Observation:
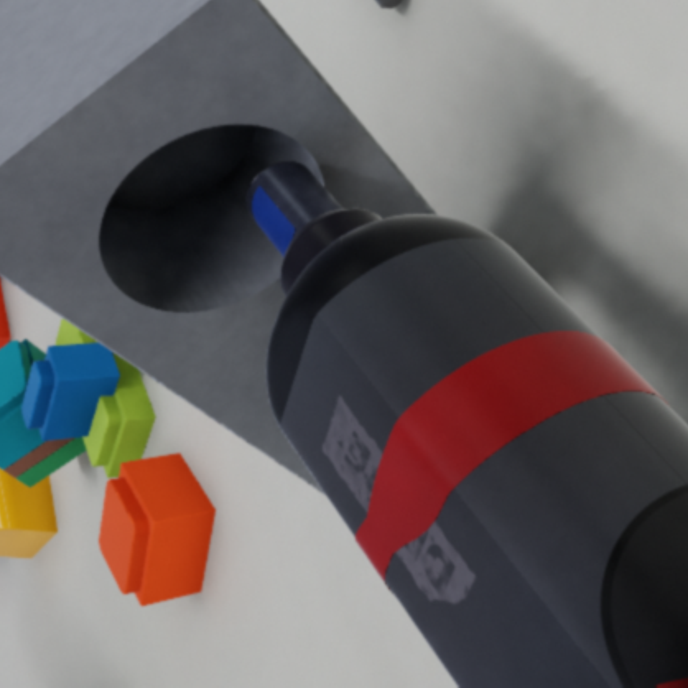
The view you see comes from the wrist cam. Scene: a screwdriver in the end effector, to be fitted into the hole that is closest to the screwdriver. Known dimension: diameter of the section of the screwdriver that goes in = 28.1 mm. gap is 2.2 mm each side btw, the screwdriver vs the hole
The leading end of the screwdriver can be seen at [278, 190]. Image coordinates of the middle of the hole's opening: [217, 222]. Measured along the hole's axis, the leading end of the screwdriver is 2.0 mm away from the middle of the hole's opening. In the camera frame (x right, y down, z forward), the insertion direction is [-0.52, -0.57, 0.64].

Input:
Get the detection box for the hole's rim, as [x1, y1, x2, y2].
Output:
[99, 124, 324, 311]
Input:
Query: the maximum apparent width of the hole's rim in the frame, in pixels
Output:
236
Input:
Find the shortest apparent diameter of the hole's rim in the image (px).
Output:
174
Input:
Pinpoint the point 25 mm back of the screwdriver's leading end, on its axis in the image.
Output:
[366, 296]
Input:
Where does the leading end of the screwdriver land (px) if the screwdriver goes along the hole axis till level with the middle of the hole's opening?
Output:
[273, 182]
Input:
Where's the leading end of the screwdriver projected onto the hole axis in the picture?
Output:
[222, 230]
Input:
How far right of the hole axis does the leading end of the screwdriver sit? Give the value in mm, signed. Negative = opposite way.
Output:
9.5
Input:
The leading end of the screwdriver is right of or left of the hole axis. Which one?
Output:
right
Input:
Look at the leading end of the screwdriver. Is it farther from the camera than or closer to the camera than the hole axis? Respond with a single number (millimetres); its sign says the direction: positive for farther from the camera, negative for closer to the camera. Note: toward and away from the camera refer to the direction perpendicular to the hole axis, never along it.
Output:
-1.1
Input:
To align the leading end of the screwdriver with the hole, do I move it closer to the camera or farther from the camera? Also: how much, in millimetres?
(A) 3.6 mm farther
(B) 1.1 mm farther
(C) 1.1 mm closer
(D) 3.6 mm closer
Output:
B
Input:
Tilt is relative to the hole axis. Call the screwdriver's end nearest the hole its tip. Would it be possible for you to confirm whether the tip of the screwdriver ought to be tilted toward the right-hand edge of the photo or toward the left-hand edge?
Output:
It ought to be tilted toward the right-hand edge.
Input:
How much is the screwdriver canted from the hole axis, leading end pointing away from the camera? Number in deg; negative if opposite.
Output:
-3.3
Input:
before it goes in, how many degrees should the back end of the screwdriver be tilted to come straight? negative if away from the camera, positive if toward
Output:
+3.3°
